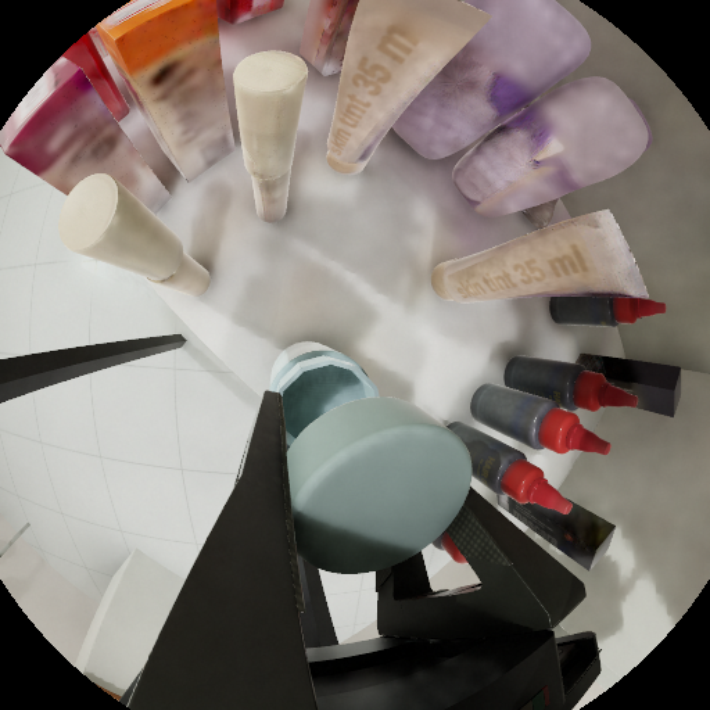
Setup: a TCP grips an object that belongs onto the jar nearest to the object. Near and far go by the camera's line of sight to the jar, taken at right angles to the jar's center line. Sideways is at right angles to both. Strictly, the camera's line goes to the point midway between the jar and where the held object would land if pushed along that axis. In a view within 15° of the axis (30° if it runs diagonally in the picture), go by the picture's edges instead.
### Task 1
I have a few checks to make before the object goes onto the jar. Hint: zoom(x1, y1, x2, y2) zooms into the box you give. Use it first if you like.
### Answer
zoom(200, 280, 510, 590)
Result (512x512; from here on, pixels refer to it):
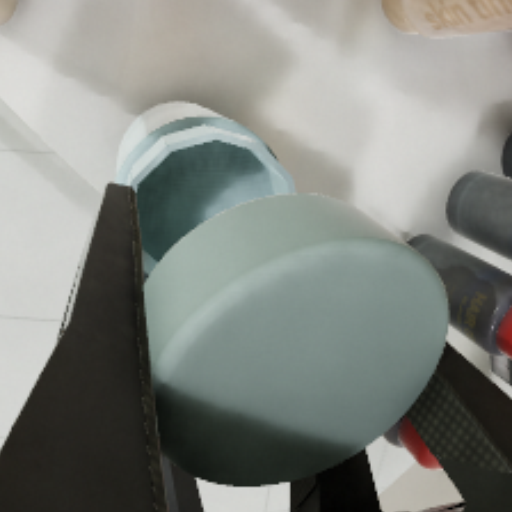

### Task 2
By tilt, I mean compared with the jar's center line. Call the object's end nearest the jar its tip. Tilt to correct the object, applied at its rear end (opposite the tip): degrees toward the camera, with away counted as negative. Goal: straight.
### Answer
9°

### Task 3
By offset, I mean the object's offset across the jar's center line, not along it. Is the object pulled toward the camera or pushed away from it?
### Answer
pushed
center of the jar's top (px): (213, 225)
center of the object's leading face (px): (271, 320)
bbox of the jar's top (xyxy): [121, 133, 299, 307]
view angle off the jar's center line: 21°
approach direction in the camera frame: [-0.26, -0.10, 0.96]
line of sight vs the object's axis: 43°
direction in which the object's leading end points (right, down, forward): [-0.34, -0.24, 0.91]
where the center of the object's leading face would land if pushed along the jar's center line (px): (231, 255)
